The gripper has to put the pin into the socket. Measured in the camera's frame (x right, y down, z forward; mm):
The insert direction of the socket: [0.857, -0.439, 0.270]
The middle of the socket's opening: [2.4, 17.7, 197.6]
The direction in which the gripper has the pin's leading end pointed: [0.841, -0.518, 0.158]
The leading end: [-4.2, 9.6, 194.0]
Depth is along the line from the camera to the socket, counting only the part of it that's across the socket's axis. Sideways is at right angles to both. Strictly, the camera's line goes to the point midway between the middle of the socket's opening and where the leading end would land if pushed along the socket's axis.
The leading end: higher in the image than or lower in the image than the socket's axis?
Higher
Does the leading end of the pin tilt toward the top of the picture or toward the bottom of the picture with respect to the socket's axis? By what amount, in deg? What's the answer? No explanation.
4.1° up
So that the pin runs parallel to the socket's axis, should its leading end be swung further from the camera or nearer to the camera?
Further
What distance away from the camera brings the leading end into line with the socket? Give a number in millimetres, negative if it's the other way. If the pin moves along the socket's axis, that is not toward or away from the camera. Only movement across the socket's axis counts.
3.5
